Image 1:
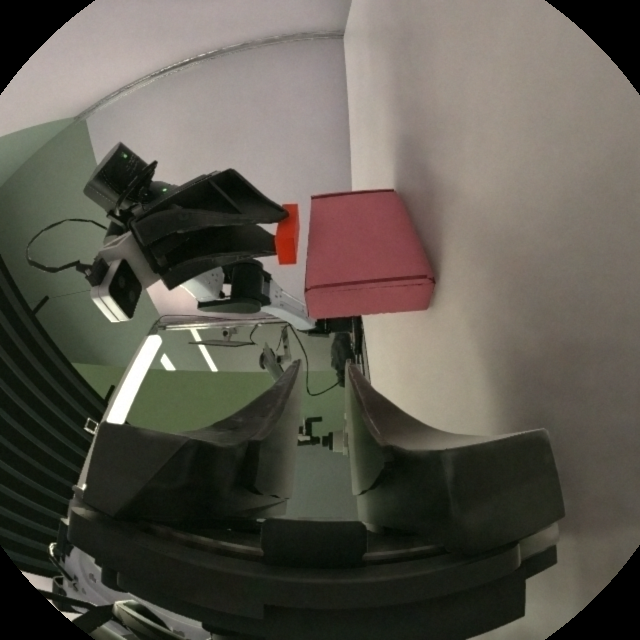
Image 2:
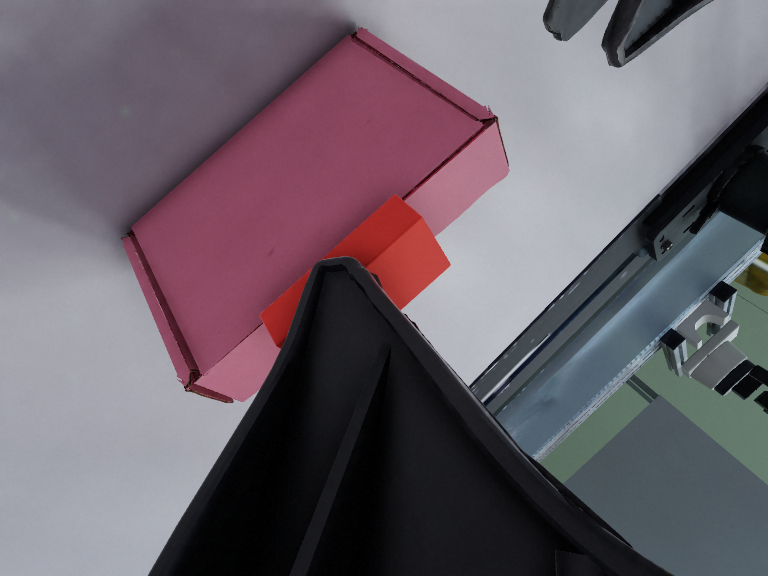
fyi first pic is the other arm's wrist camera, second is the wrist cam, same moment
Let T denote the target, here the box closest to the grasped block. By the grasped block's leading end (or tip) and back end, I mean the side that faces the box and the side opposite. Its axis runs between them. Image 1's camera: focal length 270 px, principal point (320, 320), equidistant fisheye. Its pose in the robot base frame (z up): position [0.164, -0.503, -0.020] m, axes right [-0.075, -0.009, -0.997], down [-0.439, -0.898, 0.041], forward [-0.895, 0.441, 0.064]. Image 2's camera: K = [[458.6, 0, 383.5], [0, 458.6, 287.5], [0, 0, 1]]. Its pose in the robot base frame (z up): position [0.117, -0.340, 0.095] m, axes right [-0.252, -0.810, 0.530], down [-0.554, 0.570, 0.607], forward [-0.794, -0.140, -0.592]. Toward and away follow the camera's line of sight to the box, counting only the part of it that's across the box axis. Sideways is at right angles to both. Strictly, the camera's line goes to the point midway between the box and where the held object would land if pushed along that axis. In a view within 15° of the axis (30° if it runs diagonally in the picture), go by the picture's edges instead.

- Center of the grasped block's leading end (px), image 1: (297, 232)
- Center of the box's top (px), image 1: (309, 246)
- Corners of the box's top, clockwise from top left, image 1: (310, 197), (313, 219), (308, 318), (304, 293)
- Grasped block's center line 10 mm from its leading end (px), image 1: (284, 232)
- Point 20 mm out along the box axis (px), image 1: (285, 248)
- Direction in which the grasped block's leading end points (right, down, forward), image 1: [1.00, -0.01, -0.01]
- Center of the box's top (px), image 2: (361, 270)
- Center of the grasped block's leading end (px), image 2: (348, 275)
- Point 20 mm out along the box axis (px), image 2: (395, 308)
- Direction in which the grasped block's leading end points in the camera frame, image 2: [-0.51, -0.57, 0.64]
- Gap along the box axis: 8.7 mm
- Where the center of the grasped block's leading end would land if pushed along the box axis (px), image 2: (334, 259)
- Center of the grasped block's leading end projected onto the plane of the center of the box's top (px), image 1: (308, 231)
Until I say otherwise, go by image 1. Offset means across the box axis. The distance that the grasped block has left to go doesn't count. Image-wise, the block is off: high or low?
High
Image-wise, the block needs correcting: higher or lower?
Lower
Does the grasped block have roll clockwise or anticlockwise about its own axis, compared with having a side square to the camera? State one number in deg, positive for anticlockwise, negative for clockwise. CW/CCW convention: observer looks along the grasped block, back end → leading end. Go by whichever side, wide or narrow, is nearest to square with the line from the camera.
-35
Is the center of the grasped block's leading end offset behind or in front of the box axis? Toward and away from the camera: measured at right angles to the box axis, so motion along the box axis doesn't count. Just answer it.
In front
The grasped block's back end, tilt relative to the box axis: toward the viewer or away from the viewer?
Toward
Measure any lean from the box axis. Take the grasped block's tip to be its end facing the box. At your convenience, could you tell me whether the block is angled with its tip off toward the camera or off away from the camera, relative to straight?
Away
